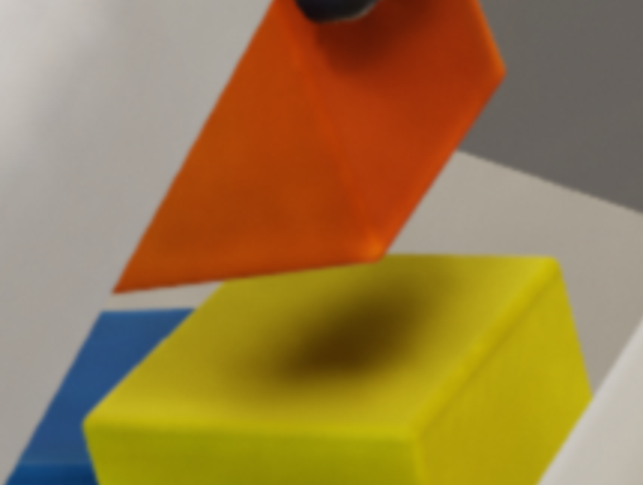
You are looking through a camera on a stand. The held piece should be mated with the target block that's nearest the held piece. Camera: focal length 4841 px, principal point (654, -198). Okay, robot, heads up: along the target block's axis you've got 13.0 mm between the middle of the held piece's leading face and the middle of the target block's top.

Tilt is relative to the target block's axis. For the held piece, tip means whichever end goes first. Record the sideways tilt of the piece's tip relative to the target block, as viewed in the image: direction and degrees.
Right, 7°

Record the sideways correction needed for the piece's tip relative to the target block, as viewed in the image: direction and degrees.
Left, 7°

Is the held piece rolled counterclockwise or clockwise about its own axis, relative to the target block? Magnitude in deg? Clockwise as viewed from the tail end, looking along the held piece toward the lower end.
4° counterclockwise

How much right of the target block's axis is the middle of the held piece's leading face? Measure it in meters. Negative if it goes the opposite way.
0.0003

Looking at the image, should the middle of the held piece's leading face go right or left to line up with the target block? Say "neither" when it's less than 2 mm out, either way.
neither
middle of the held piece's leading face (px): (294, 186)
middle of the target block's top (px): (324, 331)
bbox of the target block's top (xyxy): [75, 245, 567, 426]
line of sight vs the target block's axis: 65°
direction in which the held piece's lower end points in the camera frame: [0.31, 0.88, 0.36]
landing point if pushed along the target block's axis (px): (327, 330)
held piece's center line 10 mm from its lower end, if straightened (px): (268, 74)
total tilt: 8°
